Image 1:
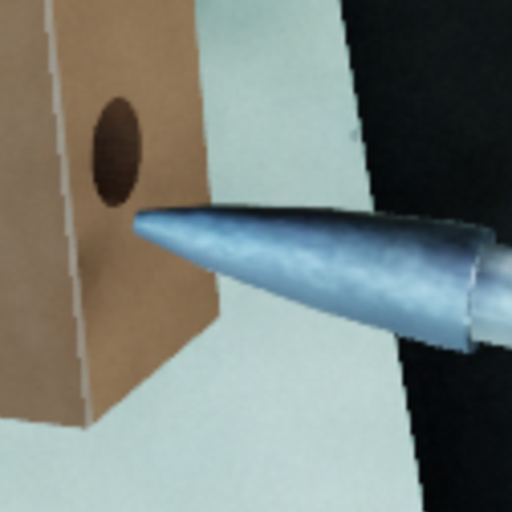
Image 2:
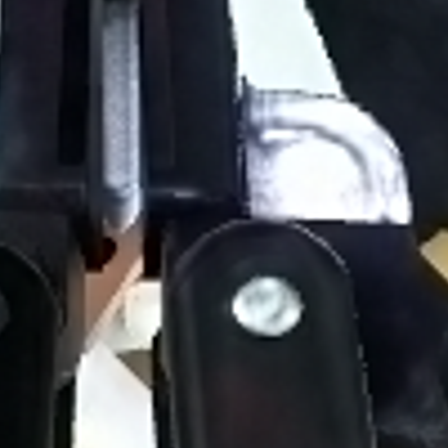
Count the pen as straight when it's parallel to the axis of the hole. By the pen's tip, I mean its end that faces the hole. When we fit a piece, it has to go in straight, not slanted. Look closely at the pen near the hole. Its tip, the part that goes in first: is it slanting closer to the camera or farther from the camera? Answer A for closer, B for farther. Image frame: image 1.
A
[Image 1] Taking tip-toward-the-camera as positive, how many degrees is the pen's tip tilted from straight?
8 degrees
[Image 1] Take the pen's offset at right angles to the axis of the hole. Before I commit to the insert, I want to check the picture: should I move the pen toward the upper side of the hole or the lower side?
Move it toward the upper side in the picture.
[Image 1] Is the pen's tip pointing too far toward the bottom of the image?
No
